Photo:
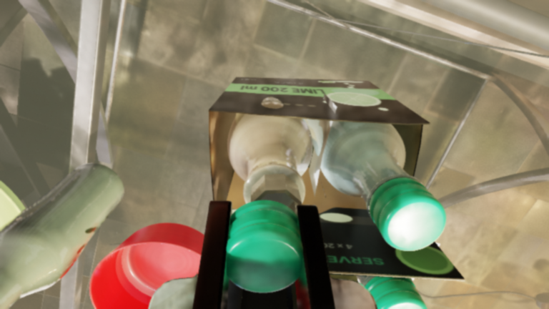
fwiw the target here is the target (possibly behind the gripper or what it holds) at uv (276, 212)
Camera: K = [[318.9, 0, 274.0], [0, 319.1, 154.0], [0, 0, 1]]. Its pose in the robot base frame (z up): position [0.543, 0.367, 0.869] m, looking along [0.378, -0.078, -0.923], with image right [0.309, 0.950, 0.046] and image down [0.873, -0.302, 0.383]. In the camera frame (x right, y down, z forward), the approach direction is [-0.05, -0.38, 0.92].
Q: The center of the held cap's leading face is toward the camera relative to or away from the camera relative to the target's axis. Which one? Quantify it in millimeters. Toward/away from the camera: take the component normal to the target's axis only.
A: 0.0 mm

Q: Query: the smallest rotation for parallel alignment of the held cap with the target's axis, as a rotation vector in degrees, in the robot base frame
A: [-2, -4, 0]

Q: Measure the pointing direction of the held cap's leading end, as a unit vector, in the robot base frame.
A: [-0.08, 0.03, -1.00]

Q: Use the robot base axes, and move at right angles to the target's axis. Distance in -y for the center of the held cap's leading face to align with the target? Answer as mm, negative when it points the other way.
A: -4.7

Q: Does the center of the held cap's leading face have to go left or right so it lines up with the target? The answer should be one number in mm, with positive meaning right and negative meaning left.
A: +4.9

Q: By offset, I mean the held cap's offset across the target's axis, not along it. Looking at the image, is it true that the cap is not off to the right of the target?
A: Yes

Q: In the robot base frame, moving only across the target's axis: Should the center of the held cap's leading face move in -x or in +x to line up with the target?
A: +x

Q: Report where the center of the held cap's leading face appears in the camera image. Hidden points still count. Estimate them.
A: (263, 229)

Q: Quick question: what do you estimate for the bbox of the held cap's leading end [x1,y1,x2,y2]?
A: [226, 199, 300, 256]

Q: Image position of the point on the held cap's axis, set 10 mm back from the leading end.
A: (264, 250)

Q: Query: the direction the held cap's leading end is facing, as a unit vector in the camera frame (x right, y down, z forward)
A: [-0.04, -0.46, 0.89]

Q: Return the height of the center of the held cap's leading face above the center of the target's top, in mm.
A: 10.2

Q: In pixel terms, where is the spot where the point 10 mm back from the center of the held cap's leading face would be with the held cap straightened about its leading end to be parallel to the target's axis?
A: (264, 248)

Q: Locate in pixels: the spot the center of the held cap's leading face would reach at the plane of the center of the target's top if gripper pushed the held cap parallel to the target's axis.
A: (263, 213)

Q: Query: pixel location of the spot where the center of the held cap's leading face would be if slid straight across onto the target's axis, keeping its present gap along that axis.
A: (277, 228)

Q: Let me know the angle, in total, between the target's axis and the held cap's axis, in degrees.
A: 5
